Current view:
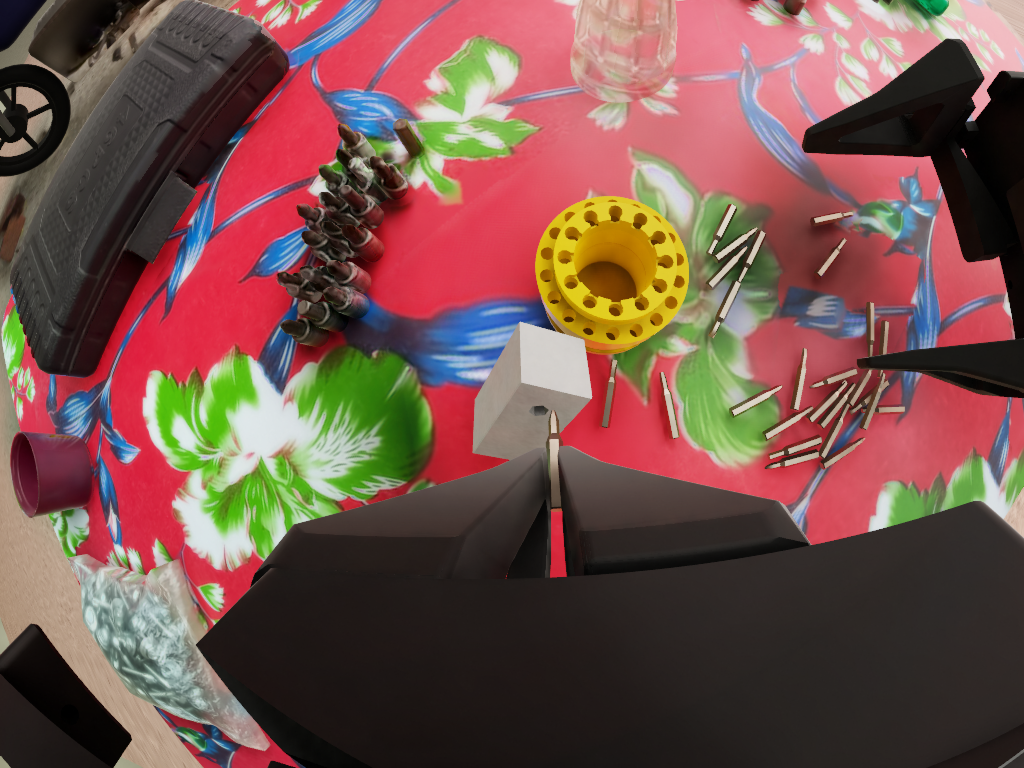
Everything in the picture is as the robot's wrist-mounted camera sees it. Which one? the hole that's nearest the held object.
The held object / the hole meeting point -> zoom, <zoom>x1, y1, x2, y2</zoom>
<zoom>450, 340, 640, 530</zoom>
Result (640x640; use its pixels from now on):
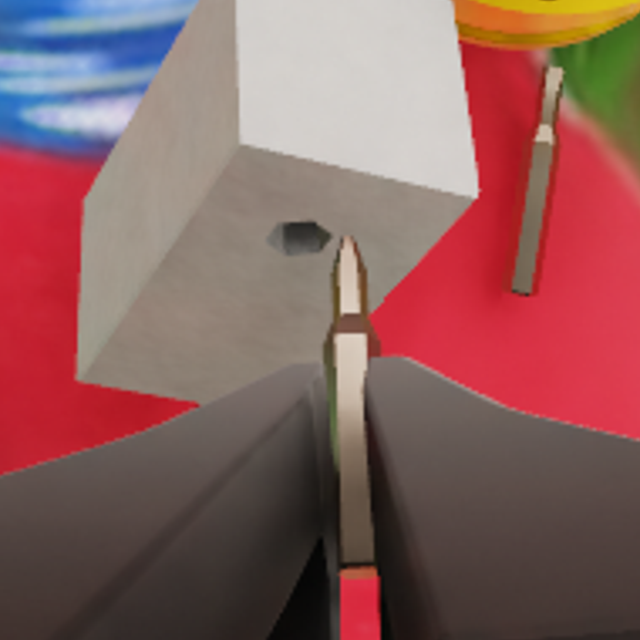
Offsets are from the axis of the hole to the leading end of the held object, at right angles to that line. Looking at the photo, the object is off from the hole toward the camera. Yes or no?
Yes
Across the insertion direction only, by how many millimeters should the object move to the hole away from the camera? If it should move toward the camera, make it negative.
+6.8 mm
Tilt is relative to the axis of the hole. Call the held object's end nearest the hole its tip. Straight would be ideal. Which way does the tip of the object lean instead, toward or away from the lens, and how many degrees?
Toward the lens, 7.5°
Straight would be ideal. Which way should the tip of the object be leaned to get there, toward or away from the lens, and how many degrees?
Away from the lens, 7.5°
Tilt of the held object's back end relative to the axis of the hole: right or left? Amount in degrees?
left, 1.4 degrees
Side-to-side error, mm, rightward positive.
4.0 mm
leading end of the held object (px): (347, 238)
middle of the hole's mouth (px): (298, 238)
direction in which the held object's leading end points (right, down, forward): [0.00, -0.87, 0.49]
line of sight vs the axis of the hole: 56.4 degrees
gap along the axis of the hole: 4.7 mm
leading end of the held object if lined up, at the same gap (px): (301, 286)
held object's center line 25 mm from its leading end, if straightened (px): (367, 532)
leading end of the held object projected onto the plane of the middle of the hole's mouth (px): (344, 189)
